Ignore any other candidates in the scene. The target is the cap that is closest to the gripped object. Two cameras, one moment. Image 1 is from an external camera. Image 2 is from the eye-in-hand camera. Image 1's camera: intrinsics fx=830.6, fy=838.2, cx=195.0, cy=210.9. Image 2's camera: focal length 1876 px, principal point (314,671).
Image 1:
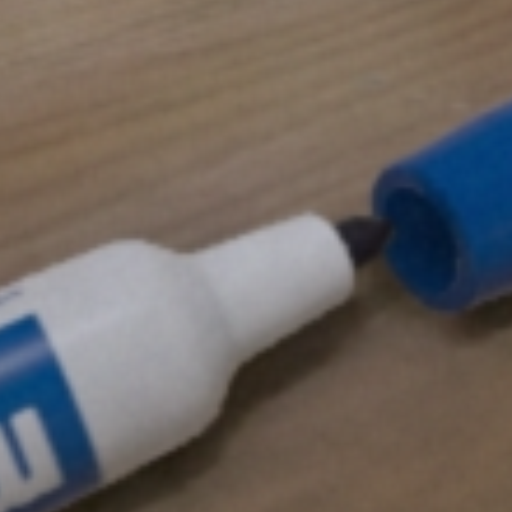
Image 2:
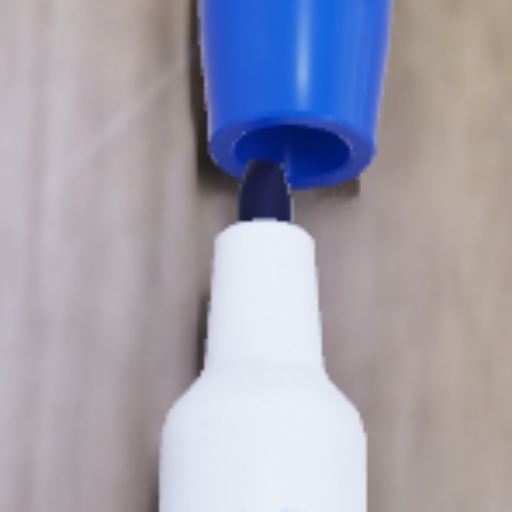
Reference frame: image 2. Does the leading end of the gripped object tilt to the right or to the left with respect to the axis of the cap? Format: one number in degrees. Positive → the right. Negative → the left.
-1.2

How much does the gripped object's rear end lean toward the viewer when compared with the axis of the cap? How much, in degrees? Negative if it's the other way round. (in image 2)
-0.6
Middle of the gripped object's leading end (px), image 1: (397,224)
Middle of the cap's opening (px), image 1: (417,240)
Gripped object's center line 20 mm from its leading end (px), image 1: (222,307)
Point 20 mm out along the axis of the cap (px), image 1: (236,322)
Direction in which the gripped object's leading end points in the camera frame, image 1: [0.87, -0.37, 0.32]
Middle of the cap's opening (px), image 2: (292,154)
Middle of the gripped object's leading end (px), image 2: (259,152)
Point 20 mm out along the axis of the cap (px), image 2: (287,362)
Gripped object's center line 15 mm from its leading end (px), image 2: (258,308)
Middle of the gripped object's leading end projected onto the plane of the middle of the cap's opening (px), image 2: (259,152)
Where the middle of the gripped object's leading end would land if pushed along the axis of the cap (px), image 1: (397,224)

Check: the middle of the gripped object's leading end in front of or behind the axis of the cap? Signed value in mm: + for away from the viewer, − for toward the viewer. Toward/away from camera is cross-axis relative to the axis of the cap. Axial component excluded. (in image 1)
2.1

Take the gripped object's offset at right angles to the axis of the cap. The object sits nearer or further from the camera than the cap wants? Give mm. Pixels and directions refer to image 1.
Further, 2.1 mm.

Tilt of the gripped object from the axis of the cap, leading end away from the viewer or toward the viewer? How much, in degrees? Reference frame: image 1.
0.4 deg away
